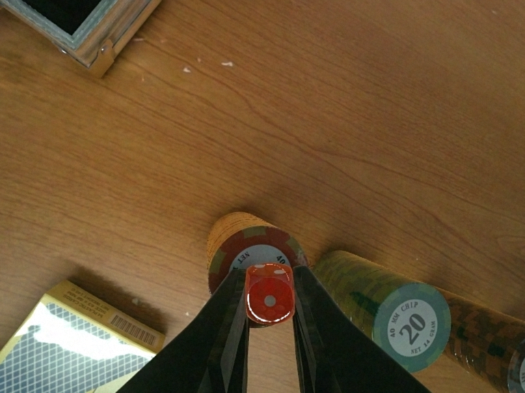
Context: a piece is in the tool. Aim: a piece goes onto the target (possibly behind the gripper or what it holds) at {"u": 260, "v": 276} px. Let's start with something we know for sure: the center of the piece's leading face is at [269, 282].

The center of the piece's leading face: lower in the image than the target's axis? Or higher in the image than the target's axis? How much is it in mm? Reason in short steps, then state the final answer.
Leading end at [269, 282], target at [260, 276]
Gap along the axis ≈ 2.1 mm
Pushed straight on, it lands at [268, 281]
Its miss has a component of 4.6 px down in the image
Scale that way ≈ 2.58 px/mm
Offset = 4.6 / 2.58 = 1.8 mm
=> 1.8 mm lower
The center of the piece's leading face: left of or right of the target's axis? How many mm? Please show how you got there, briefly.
Leading end at [269, 282], target at [260, 276]
Gap along the axis ≈ 2.1 mm
Pushed straight on, it lands at [268, 281]
Its miss has a component of 7.8 px right
Scale that way ≈ 2.54 px/mm
Offset = 7.8 / 2.54 = 3.1 mm
=> 3.1 mm right
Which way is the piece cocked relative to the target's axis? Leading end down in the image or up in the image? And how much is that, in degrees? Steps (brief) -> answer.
Leading end at [269, 282]
10 mm back along its center line: [269, 293]
If it were straight, that would be at [276, 292]
The difference has a component of 0.9 px down in the image
At about 2.9 px/mm, that's 0.9 / 2.9 = 0.3 mm
Its rear end leans asin(0.3 / 10) = 2° that way, so its leading end points up in the image
=> 2° up
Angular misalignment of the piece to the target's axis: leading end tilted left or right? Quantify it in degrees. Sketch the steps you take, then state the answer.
Leading end at [269, 282]
10 mm back along its center line: [269, 293]
If it were straight, that would be at [276, 292]
The difference has a component of 6.4 px left
At about 2.85 px/mm, that's 6.4 / 2.85 = 2.2 mm
Its rear end leans asin(2.2 / 10) = 13° that way, so its leading end points right
=> 13° right
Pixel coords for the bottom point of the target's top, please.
[260, 328]
